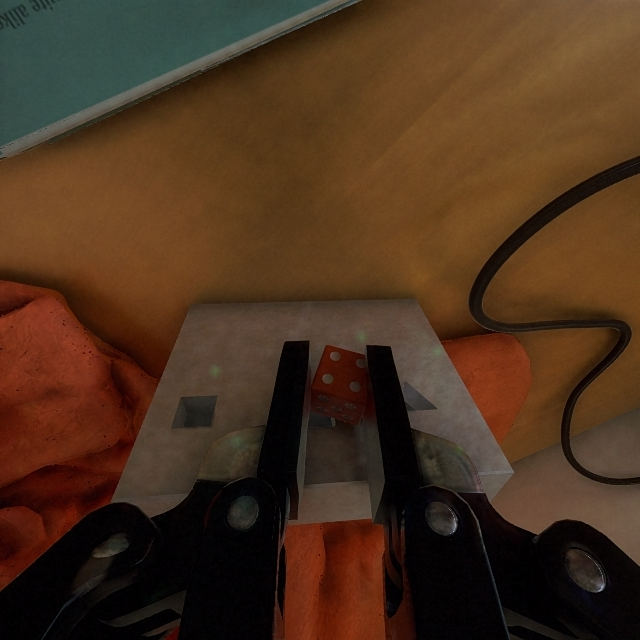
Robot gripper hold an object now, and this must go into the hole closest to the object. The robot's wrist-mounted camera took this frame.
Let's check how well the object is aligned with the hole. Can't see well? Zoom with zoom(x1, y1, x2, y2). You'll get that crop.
zoom(250, 290, 440, 480)
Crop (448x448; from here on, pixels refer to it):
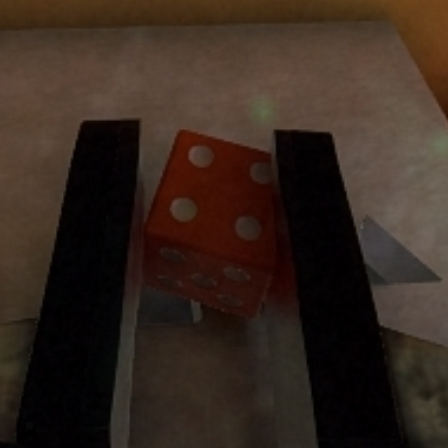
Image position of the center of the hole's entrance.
(134, 272)
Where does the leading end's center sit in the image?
(212, 250)
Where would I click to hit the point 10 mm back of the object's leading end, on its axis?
(219, 213)
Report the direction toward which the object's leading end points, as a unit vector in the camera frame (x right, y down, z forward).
[-0.03, 0.63, 0.78]
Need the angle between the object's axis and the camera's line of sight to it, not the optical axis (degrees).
25.8°
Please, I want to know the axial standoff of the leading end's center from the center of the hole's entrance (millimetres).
7 mm
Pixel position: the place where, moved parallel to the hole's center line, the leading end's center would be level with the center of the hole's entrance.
(209, 282)
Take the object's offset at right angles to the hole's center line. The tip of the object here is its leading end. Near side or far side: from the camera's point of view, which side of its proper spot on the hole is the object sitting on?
Near side
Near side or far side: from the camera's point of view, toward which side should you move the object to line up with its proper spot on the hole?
Far side
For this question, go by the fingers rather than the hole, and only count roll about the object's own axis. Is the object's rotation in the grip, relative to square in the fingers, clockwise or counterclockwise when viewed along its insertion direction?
Clockwise
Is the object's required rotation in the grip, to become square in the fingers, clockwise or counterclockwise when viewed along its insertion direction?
Counterclockwise
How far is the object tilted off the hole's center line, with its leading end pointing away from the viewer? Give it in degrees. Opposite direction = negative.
13.0
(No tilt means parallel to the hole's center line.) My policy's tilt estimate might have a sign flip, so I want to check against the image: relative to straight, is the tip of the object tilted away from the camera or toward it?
The tip is tilted away from the camera.
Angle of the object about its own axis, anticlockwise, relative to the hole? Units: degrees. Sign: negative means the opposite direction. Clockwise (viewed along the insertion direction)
-21.5
